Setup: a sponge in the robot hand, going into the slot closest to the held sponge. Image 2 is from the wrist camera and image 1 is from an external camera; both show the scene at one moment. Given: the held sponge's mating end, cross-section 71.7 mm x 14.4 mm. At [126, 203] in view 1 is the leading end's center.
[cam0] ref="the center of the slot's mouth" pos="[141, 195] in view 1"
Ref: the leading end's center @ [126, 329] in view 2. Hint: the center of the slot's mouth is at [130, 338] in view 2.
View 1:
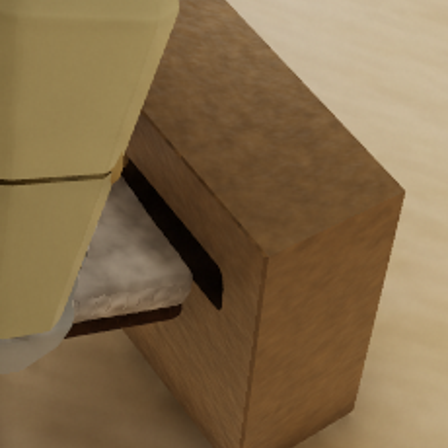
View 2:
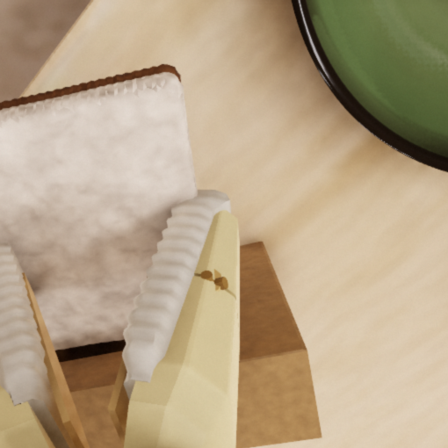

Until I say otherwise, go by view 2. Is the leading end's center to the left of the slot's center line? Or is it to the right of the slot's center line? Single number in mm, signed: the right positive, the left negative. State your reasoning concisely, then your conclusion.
Leading end at [126, 329], slot at [130, 338]
Gap along the axis ≈ 4.3 mm
Pushed straight in, it lands at [129, 338]
Its miss has a component of 0.7 px to the left
Scale that way ≈ 2.4 px/mm
Offset = 0.7 / 2.4 = 0.3 mm
Final answer: -0.3
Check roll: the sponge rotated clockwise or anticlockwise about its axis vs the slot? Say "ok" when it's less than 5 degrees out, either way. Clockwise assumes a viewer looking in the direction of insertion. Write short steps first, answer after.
Across its leading end, its midline runs from [47, 342] to [210, 316]
Matched to the slot, that would run from [47, 340] to [210, 318]
So it's rolled about 2° anticlockwise
Final answer: ok
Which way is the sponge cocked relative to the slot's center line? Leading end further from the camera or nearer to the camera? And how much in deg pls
21 degrees further
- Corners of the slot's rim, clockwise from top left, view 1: [66, 81], [225, 273], [221, 314], [67, 126]
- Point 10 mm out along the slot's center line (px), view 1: [104, 210]
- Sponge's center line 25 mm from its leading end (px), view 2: [113, 289]
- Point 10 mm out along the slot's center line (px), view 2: [123, 318]
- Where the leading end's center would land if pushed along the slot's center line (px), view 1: [142, 196]
